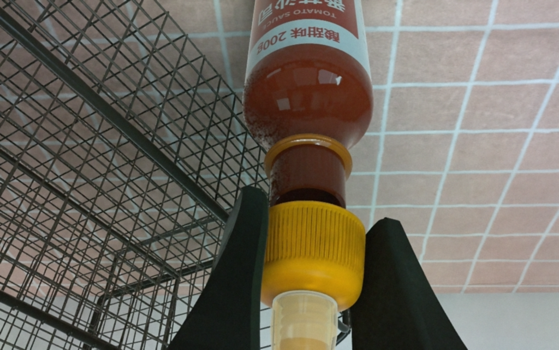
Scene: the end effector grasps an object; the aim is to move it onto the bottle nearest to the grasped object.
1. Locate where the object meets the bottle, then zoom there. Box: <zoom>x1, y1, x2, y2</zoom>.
<zoom>160, 80, 430, 350</zoom>
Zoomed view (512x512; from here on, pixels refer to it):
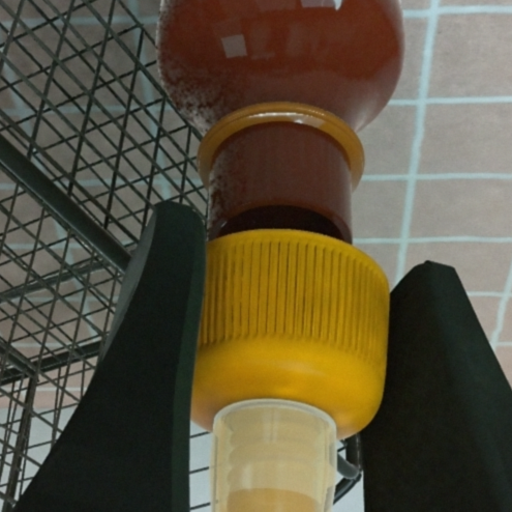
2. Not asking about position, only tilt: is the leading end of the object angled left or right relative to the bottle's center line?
right
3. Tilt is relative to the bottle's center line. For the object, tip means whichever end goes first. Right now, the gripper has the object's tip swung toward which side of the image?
Right
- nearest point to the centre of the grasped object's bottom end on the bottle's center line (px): (279, 308)
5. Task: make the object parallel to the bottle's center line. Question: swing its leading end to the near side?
no
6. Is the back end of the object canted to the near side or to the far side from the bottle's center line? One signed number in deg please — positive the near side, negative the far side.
-5
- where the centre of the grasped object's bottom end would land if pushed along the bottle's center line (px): (281, 224)
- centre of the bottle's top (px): (279, 246)
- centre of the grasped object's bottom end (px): (281, 286)
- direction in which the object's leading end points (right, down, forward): [0.07, -0.80, 0.60]
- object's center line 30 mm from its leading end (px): (273, 482)
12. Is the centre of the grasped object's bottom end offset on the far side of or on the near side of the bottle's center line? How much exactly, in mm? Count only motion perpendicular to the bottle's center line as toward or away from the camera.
near side, 6 mm
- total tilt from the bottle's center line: 5°
